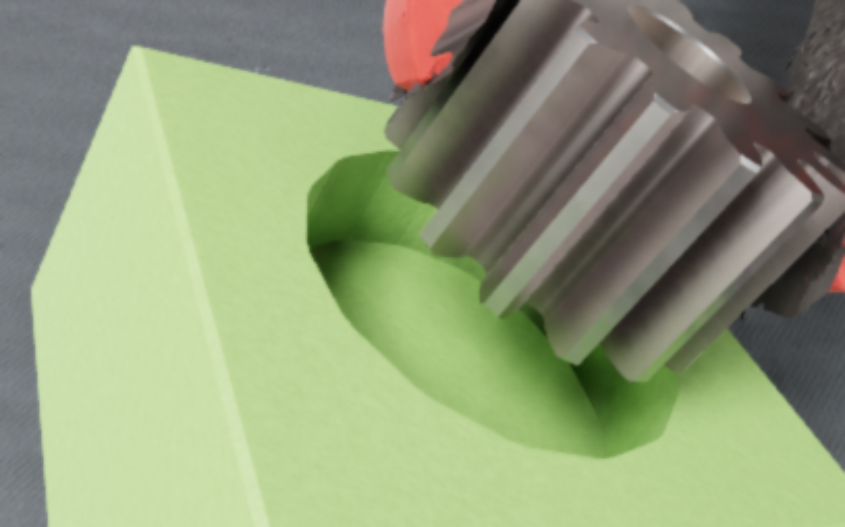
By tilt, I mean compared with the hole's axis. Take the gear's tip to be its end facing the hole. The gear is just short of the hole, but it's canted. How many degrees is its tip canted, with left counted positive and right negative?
+5°

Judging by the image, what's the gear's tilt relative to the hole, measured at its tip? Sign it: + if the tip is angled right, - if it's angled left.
-5°

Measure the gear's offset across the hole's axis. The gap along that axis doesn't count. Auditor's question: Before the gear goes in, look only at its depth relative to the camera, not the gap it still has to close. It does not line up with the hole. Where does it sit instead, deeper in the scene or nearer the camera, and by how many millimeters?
Deeper in the scene, 2.3 mm

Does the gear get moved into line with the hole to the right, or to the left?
left
